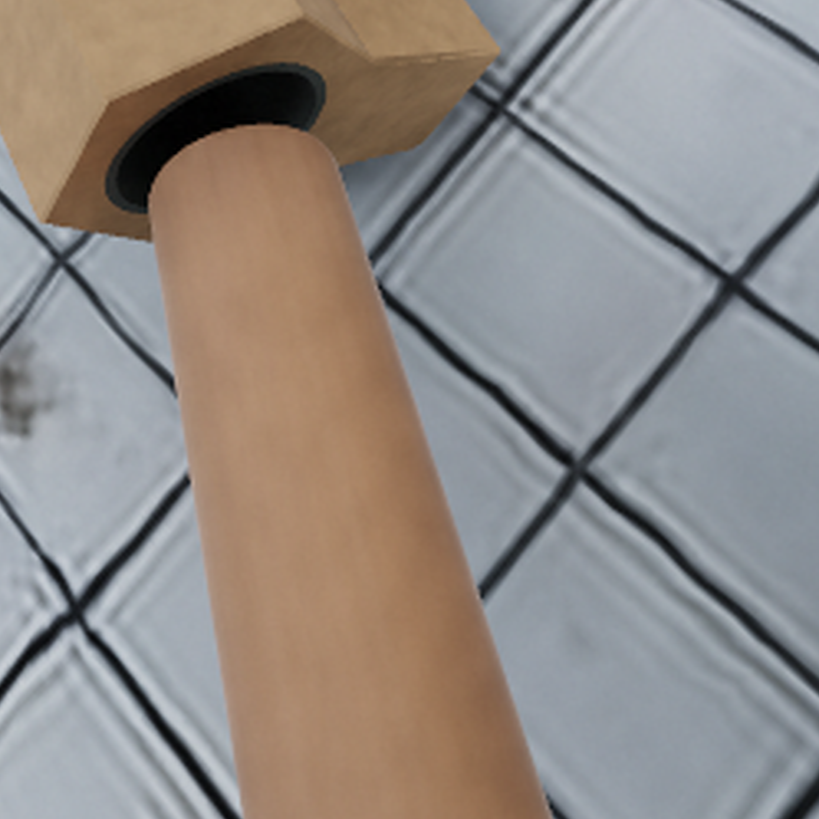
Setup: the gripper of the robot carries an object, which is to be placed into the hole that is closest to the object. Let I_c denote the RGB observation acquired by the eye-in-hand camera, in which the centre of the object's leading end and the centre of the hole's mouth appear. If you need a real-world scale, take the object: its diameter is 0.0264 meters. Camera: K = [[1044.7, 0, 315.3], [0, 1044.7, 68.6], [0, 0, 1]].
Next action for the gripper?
Swing the object's rear end 12° to the right and 17° further from the camera, pivoting on its leading end. Move the object 2.2 mm further from the camera. Then slide it straight in.
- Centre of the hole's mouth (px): x=219, y=142
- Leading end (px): x=244, y=188
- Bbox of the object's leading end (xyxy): [147, 121, 337, 248]
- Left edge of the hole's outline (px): x=121, y=196
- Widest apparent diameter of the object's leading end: 193 px
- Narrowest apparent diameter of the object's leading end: 121 px
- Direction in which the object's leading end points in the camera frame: [-0.23, -0.68, 0.69]
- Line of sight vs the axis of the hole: 64°
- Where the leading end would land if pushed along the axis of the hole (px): x=215, y=136
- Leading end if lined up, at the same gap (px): x=247, y=193
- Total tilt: 20°
